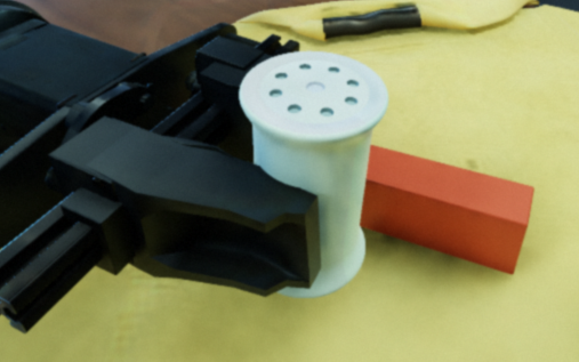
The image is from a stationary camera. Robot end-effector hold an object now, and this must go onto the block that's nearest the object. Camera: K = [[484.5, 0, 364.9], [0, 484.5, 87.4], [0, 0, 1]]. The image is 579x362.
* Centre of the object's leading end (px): [307, 246]
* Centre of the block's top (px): [382, 164]
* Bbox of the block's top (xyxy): [246, 116, 535, 226]
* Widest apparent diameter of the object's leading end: 118 px
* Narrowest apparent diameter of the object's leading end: 98 px
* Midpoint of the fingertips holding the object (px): [342, 198]
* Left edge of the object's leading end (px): [247, 250]
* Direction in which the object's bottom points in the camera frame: [-0.10, 0.82, 0.57]
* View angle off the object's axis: 37°
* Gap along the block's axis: 3.3 mm
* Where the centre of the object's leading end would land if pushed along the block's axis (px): [309, 252]
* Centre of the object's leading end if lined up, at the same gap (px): [381, 157]
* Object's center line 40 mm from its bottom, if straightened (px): [277, 144]

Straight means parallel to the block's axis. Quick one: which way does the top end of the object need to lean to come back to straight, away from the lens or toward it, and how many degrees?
Toward the lens, 6°

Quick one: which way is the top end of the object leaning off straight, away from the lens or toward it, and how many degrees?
Away from the lens, 6°

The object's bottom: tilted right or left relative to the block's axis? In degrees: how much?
Left, 11°

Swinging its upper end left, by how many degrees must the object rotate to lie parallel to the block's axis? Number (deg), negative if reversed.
11

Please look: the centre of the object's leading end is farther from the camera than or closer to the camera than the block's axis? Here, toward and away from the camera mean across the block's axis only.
Closer

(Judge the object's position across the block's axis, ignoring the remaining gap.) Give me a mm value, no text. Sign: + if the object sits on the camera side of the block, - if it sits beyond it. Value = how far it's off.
24.4

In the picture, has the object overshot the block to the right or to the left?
It has overshot to the left.
